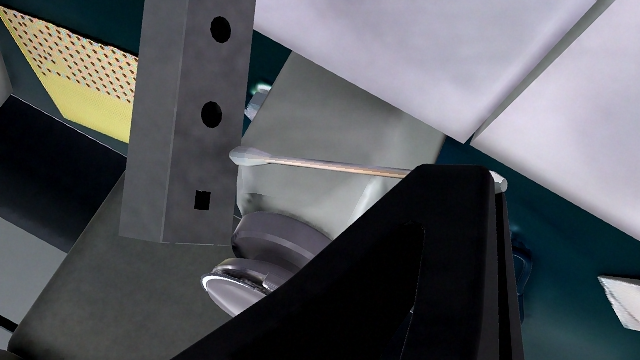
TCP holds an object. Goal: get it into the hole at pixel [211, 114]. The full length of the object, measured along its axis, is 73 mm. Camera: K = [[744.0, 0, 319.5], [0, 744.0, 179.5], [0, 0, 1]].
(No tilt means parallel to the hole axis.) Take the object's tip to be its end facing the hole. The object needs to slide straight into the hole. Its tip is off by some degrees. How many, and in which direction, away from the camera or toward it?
2 degrees, away from the camera.
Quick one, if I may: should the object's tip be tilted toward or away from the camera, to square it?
Toward
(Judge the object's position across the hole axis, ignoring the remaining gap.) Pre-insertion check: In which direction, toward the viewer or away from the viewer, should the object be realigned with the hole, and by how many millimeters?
Toward the viewer, 5.0 mm
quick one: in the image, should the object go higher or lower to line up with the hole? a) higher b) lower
a
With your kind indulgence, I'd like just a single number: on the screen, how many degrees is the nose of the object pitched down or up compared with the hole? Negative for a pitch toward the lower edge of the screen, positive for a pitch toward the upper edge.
+3°
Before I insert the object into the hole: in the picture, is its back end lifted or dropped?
Dropped
